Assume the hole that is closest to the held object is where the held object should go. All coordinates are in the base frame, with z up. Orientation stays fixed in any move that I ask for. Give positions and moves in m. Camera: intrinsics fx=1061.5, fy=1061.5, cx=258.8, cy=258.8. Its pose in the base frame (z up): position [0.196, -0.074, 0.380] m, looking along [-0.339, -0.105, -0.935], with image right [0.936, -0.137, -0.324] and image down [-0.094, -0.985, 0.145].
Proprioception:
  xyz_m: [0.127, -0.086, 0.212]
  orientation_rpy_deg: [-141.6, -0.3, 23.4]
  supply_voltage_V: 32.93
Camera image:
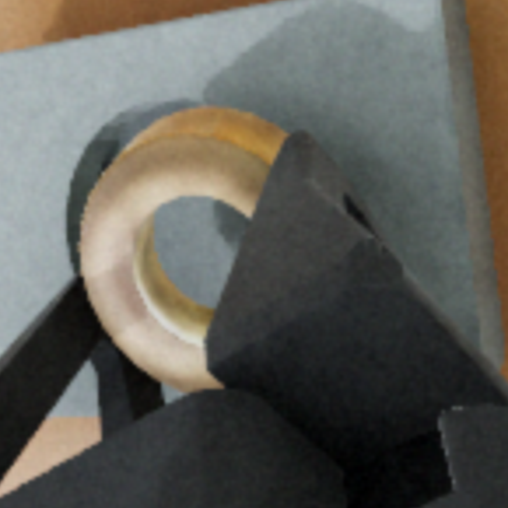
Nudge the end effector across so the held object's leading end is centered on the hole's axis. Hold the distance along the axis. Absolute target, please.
[0.113, -0.085, 0.212]

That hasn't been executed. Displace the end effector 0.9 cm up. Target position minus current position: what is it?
[0.000, 0.000, 0.009]
